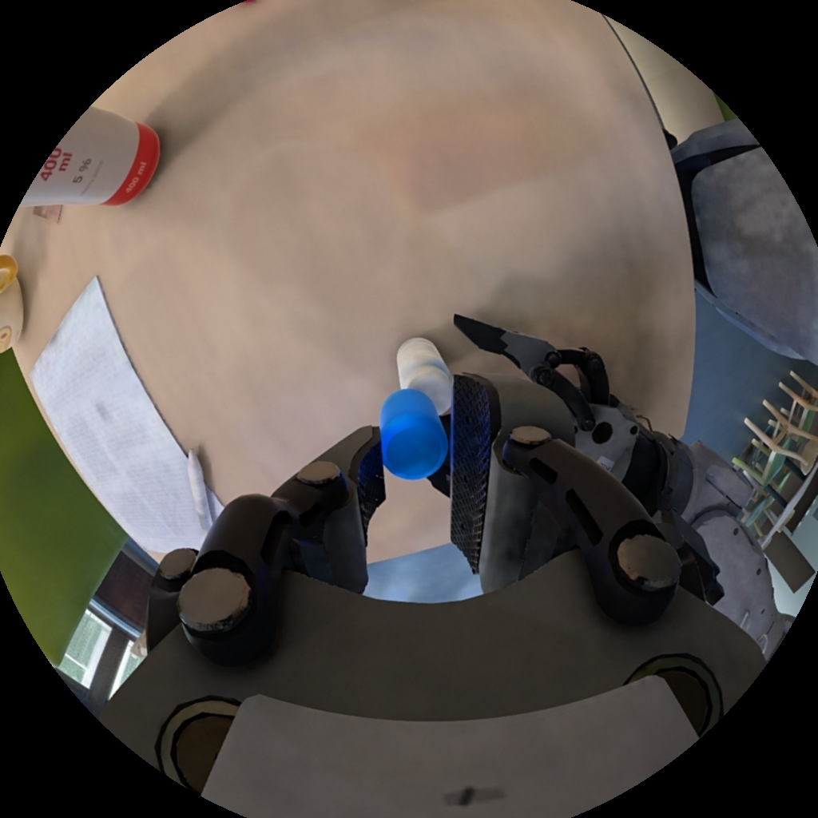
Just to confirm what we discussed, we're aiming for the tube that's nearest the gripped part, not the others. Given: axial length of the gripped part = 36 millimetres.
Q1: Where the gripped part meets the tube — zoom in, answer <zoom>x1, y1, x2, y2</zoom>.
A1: <zoom>340, 340, 490, 490</zoom>
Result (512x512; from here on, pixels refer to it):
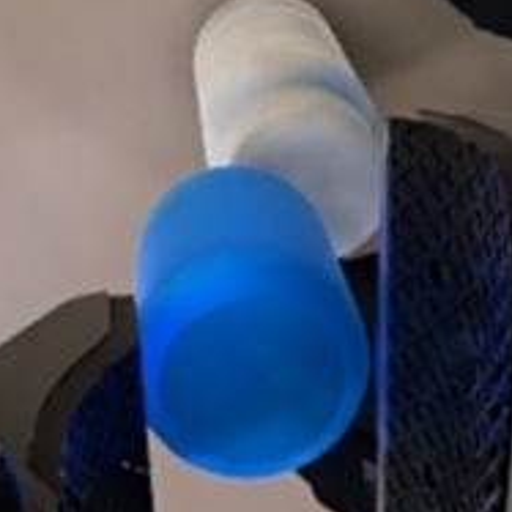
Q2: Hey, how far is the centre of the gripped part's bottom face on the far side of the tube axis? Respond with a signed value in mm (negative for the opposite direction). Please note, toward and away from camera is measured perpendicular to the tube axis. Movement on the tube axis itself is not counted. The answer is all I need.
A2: 4
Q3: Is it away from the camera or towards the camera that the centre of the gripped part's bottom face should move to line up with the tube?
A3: Towards
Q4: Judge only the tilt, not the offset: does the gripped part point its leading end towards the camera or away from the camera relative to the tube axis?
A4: Away
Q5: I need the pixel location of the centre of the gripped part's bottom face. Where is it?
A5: (232, 257)
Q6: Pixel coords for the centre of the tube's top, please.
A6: (311, 195)
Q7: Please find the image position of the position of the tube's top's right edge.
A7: (392, 175)
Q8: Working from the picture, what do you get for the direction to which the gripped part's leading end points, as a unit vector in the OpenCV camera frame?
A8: [-0.05, -0.32, 0.95]
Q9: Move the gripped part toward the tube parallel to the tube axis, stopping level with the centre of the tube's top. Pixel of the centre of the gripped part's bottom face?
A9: (230, 239)
